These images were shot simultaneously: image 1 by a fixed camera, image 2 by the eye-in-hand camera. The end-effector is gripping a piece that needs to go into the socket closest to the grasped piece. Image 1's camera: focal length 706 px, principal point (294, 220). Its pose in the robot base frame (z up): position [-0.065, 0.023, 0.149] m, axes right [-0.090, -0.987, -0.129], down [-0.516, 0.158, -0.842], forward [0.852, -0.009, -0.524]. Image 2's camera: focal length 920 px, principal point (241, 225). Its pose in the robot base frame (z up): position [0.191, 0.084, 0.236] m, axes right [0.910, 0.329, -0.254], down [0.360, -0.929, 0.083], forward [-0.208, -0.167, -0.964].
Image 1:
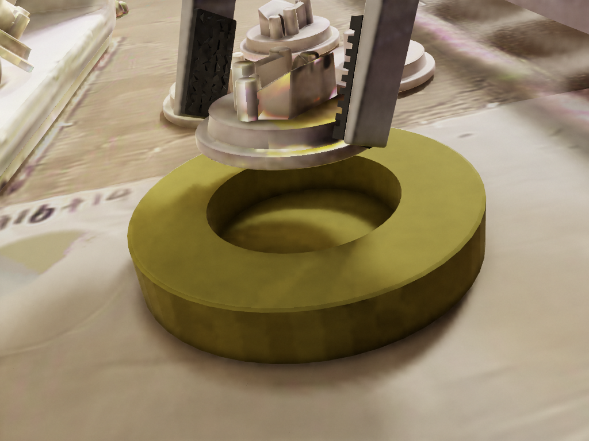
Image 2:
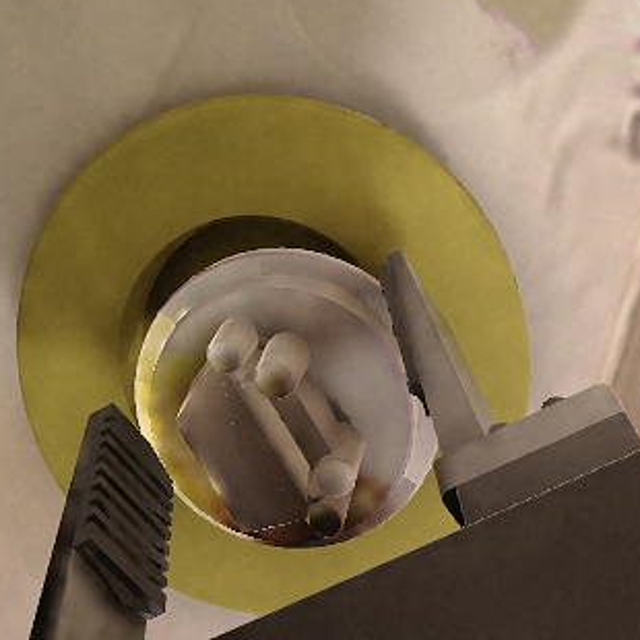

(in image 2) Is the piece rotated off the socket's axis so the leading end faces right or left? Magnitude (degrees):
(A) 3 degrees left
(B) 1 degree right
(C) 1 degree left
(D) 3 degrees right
A
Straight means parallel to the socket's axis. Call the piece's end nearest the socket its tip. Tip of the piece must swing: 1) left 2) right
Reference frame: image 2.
2
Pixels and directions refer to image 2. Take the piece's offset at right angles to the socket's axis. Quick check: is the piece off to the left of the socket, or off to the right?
It's off to the right.
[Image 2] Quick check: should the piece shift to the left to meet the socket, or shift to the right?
It should shift to the left.
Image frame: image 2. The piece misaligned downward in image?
Yes
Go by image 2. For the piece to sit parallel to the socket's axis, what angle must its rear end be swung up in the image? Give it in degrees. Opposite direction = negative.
+5
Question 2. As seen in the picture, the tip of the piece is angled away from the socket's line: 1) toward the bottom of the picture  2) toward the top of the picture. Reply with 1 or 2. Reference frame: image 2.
2
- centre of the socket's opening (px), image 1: (302, 197)
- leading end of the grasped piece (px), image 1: (288, 135)
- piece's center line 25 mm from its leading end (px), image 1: (283, 67)
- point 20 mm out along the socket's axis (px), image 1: (295, 148)
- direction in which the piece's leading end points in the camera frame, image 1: [0.07, 0.89, 0.45]
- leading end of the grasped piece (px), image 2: (286, 397)
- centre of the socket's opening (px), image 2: (253, 361)
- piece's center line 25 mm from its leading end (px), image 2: (266, 443)
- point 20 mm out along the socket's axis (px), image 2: (232, 381)
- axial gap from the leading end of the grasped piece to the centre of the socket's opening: 19.6 mm
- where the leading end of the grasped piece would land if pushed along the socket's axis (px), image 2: (303, 375)
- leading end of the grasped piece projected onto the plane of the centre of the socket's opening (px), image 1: (295, 181)
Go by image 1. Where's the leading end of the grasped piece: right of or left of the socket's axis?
left
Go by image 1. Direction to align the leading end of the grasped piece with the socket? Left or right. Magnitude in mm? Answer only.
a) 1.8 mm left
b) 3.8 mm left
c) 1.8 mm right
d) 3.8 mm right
c
